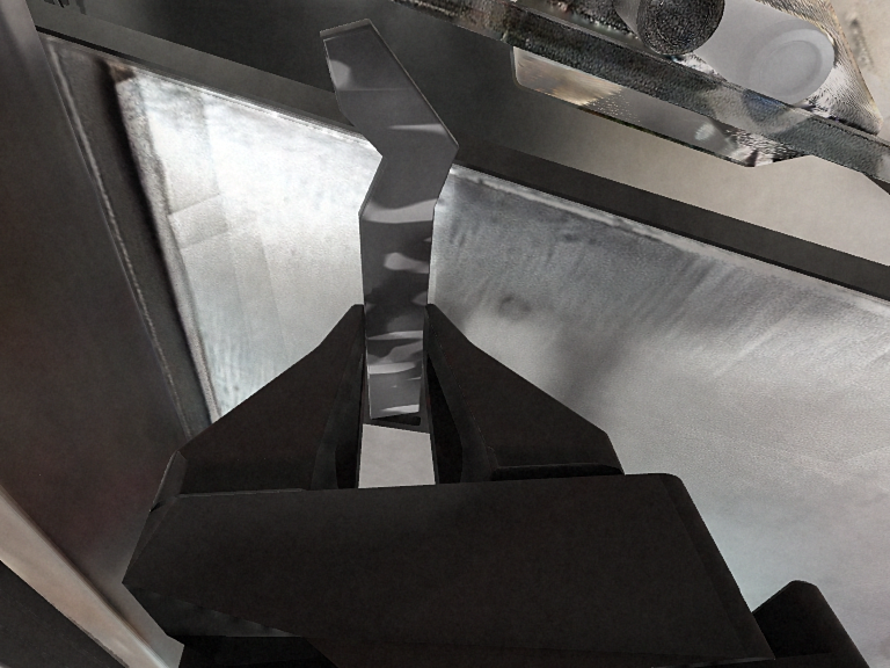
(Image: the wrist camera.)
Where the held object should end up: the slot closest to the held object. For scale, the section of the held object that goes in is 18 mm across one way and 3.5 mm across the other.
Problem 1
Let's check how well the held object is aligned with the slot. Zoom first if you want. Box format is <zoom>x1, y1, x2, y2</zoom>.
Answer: <zoom>280, 240, 530, 490</zoom>
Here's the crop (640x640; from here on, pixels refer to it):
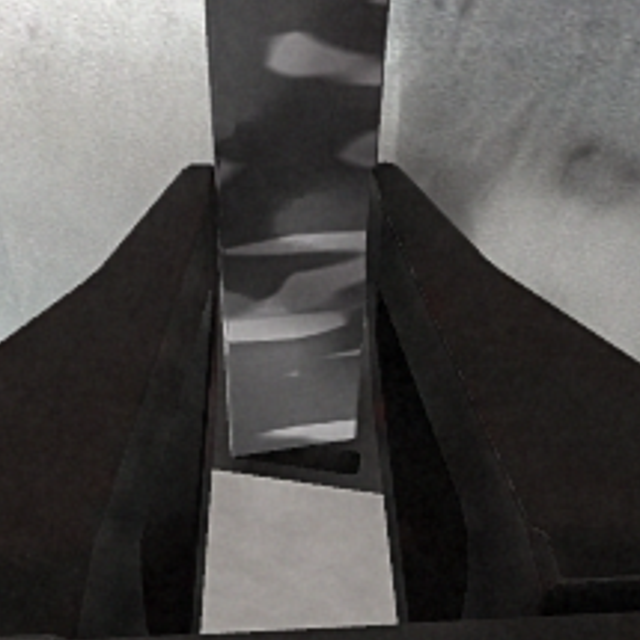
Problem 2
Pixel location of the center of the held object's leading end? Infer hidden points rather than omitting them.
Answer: (293,438)
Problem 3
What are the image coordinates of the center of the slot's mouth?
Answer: (295,454)
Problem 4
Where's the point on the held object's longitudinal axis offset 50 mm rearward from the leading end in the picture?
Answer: (295,220)
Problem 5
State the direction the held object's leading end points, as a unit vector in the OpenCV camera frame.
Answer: [-0.09, 0.62, 0.78]
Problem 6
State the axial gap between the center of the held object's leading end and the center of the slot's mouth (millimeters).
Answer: 1.5 mm
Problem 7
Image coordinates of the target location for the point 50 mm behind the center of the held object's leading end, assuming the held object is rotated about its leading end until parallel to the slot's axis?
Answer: (299,172)
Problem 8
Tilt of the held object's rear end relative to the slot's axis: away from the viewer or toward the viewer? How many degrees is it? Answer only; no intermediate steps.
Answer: toward, 9.1°
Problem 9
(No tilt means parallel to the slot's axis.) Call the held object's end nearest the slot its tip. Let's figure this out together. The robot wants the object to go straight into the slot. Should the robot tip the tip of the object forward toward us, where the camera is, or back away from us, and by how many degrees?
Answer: Forward toward us, 9.1 degrees.
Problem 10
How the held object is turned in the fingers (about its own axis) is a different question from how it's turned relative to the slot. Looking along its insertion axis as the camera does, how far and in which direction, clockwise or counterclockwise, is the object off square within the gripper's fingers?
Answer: It's 7.2° counterclockwise off square in the fingers.
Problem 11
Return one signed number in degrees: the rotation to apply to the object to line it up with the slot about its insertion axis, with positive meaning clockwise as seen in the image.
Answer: 19.6
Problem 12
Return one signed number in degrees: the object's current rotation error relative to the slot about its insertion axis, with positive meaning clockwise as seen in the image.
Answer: -19.6
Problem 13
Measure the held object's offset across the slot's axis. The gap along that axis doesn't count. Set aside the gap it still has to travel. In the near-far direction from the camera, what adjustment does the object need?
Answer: Move it nearer the camera.
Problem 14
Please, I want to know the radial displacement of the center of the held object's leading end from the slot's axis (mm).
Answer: 1.7 mm
